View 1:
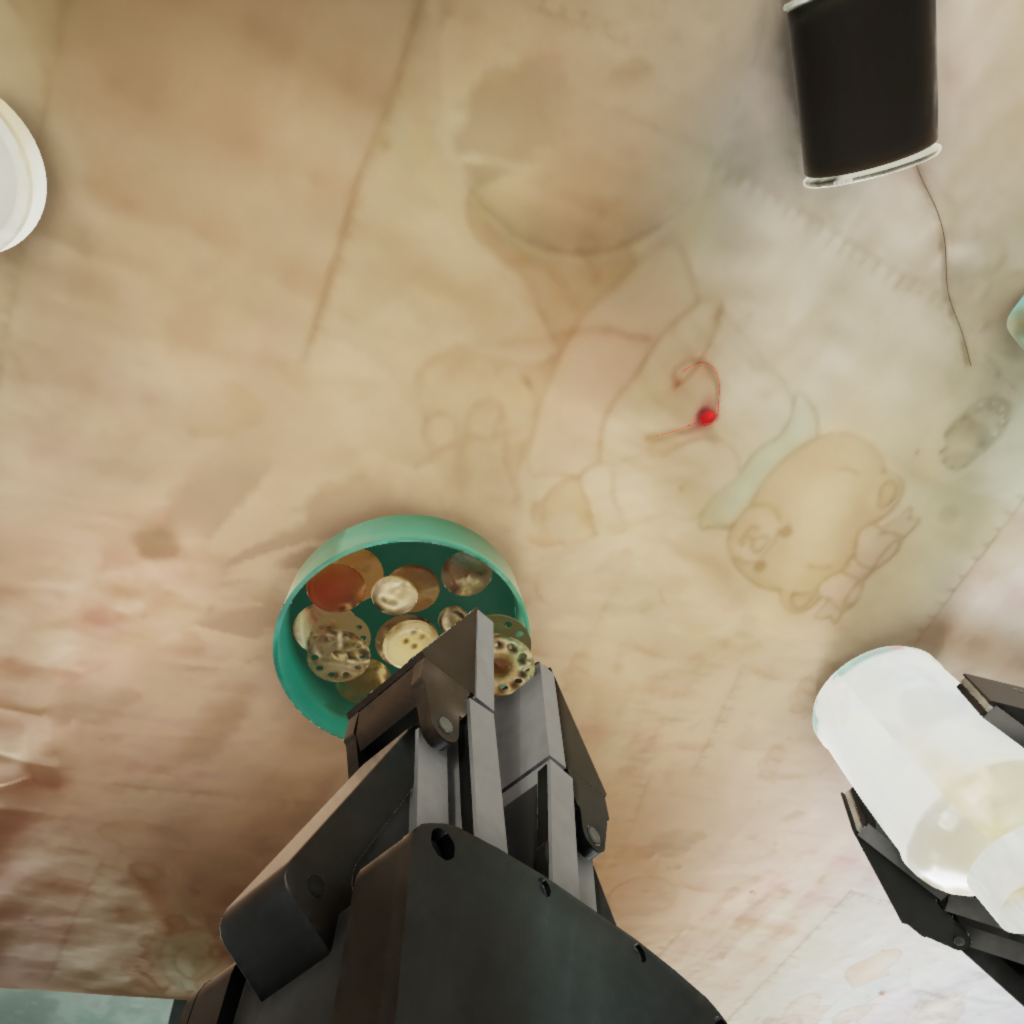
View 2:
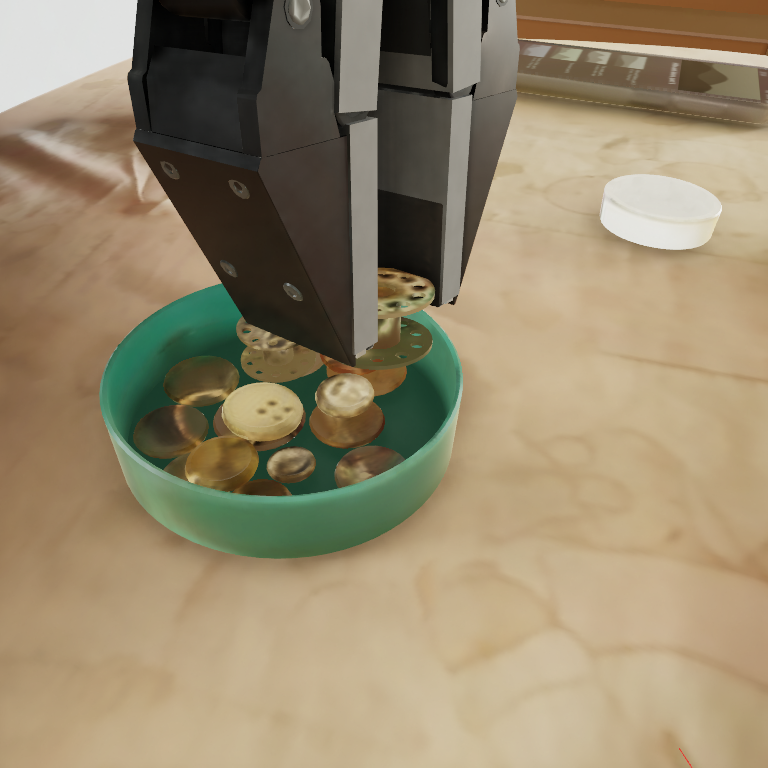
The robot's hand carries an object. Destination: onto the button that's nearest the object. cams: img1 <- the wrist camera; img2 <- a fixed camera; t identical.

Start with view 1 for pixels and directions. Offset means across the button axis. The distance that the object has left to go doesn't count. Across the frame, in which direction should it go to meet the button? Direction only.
left

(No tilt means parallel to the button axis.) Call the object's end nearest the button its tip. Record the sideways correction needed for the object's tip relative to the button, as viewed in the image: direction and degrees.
Left, 7.4°

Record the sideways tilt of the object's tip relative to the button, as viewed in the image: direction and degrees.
Right, 7.4°

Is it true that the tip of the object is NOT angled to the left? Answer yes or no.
yes

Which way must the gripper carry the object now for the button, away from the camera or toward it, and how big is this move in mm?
Toward the camera, 1.0 mm.

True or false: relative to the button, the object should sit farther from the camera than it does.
False

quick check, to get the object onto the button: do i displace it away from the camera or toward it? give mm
toward the camera, 1.0 mm
